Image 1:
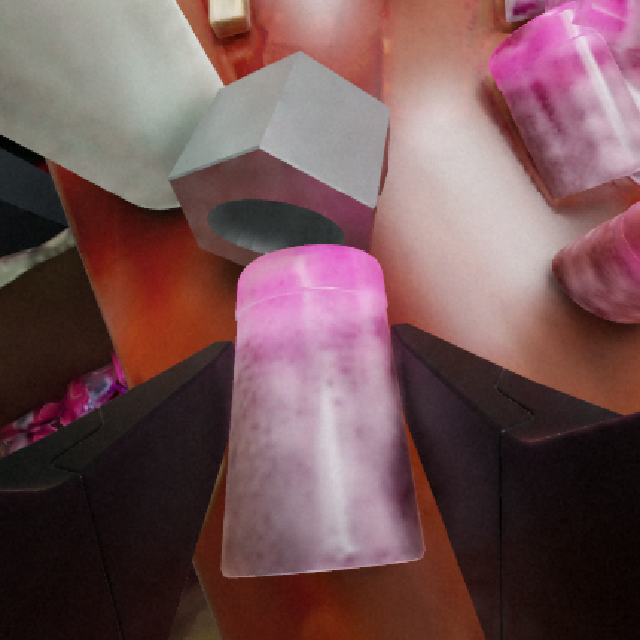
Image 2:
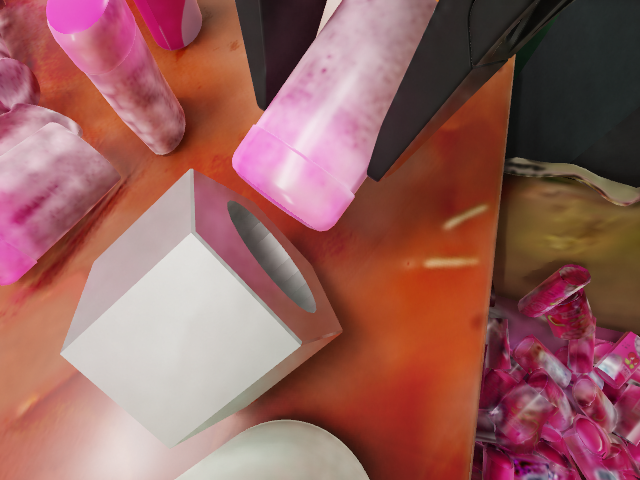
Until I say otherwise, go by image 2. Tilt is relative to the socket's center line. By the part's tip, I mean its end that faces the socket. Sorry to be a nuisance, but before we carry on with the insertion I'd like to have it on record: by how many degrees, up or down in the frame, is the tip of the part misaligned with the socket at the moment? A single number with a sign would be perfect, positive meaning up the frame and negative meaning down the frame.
-13°

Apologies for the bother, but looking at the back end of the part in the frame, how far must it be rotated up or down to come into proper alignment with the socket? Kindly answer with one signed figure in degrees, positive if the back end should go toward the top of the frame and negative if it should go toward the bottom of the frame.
-13°

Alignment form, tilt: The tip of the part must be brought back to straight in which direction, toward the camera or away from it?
The tip must be brought back 6° away from the camera.

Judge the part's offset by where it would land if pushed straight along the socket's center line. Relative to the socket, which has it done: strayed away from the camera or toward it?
away

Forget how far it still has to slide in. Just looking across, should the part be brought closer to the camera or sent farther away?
closer

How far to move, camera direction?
5.4 mm toward the camera.

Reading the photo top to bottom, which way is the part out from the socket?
Toward the top
